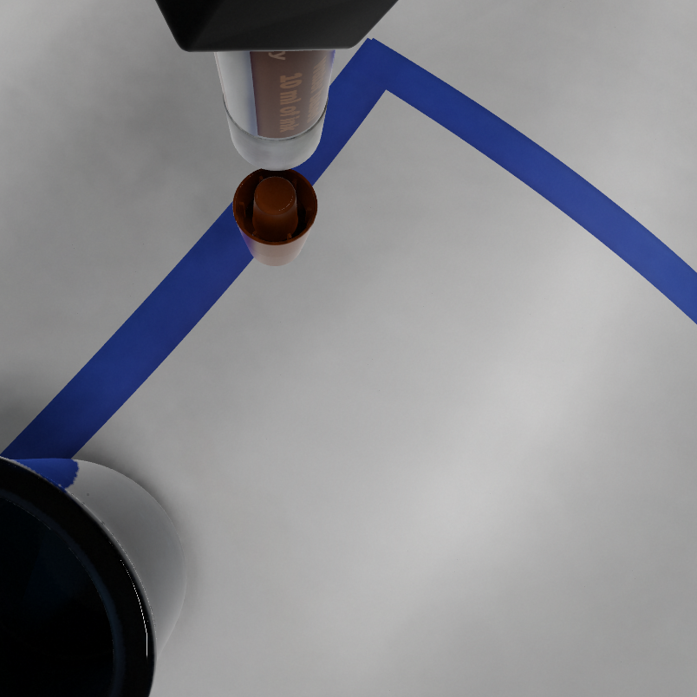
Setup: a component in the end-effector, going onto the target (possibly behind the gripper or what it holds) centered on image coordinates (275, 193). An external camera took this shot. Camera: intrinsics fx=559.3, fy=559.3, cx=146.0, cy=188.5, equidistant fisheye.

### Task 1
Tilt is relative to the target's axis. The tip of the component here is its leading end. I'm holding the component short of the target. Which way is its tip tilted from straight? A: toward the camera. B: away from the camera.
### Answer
B
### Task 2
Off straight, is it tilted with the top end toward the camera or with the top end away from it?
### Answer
Top toward
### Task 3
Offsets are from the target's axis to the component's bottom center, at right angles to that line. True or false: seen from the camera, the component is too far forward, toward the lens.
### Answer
False
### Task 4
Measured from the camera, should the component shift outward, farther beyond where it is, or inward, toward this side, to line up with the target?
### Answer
Inward
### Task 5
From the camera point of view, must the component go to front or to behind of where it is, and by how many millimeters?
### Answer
To front, 8 mm
